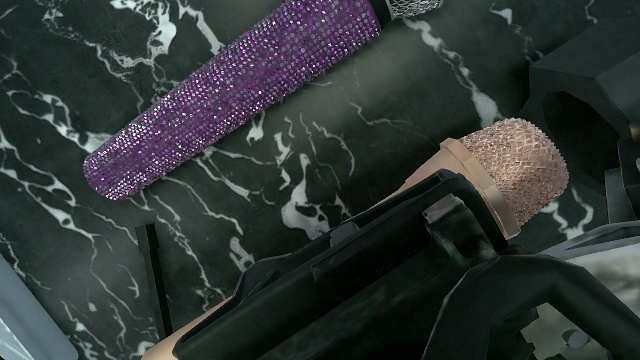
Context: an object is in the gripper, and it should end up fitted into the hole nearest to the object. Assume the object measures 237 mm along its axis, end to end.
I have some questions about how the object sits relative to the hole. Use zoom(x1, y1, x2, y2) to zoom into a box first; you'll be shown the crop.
zoom(380, 30, 640, 290)
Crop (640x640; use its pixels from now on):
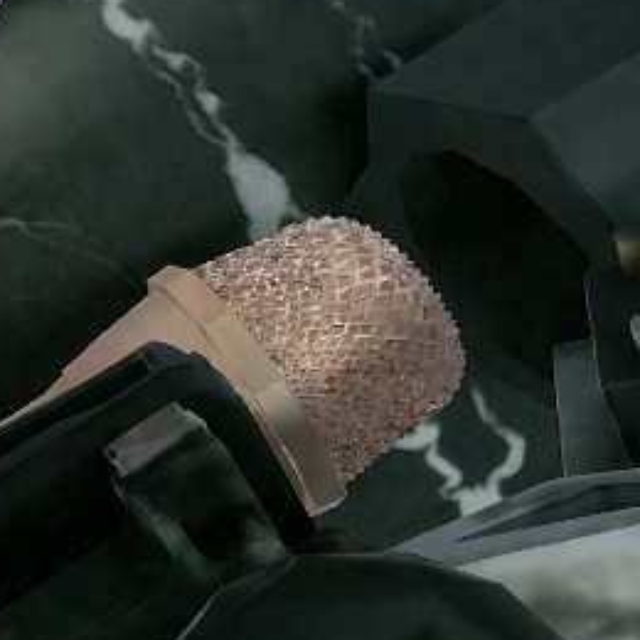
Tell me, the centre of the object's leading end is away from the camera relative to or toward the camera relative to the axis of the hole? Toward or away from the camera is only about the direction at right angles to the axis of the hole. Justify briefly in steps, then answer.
Leading end at [405, 290], hole at [500, 271]
Gap along the axis ≈ 17.4 mm
Pushed straight in, it lands at [501, 234]
Its miss has a component of 24.8 px toward the camera
Scale that way ≈ 2.65 px/mm
Offset = 24.8 / 2.65 = 9.4 mm
Final answer: Toward
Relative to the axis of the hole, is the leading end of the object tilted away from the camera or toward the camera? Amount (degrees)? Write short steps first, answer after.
If it were straight, the object would be seen about 72° from end-on
It's seen about 71° from end-on
Its tail end leans 72 - 71 = 1° toward the camera, so its leading end points away from the camera
Final answer: Away, 1 degree
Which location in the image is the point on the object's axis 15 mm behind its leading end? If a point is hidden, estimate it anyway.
[326, 337]
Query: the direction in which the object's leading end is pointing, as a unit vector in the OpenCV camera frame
[0.82, -0.54, -0.19]
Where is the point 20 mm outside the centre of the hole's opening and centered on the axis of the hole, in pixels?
[396, 331]
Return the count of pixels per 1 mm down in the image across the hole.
5.8
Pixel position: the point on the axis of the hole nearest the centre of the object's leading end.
[409, 324]
